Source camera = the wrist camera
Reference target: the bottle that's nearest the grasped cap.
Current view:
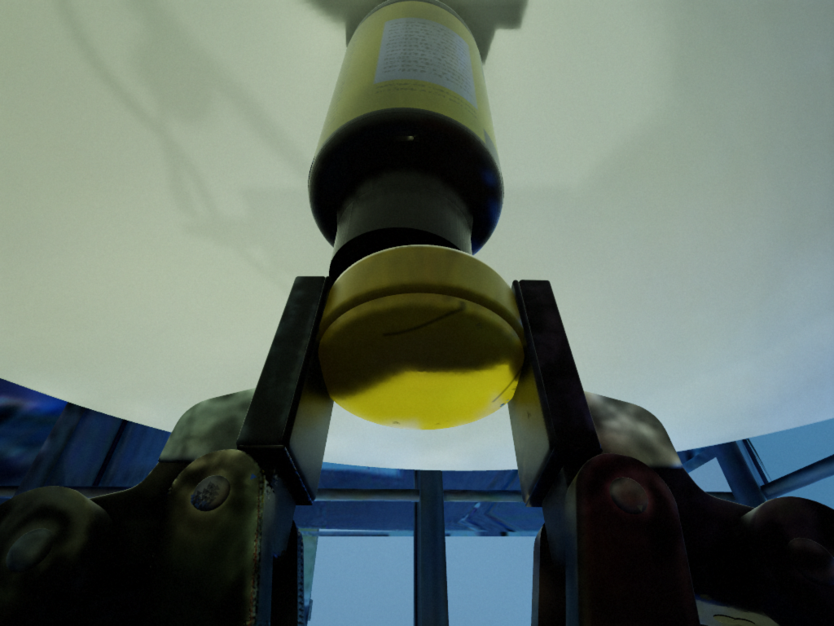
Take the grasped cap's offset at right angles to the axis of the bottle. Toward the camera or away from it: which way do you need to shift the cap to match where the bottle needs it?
Toward

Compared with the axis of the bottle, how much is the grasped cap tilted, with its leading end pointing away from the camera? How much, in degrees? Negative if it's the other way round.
7

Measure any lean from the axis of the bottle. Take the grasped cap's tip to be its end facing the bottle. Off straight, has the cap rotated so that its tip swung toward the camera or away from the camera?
Away from the camera

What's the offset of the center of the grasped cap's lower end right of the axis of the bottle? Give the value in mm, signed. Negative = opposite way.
4.3

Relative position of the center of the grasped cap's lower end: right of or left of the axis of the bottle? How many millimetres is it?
Right, 4.3 mm

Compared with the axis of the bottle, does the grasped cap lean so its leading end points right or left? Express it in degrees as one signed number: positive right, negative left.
0

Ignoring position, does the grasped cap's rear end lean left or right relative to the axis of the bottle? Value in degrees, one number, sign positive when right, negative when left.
0
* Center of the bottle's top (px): [401, 283]
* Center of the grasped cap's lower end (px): [421, 322]
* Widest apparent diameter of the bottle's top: 146 px
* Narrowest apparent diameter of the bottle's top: 99 px
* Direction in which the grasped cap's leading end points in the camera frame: [0.02, -0.71, 0.70]
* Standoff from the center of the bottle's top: 8.6 mm
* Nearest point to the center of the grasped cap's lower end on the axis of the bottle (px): [400, 314]
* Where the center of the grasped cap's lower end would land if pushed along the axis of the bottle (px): [421, 291]
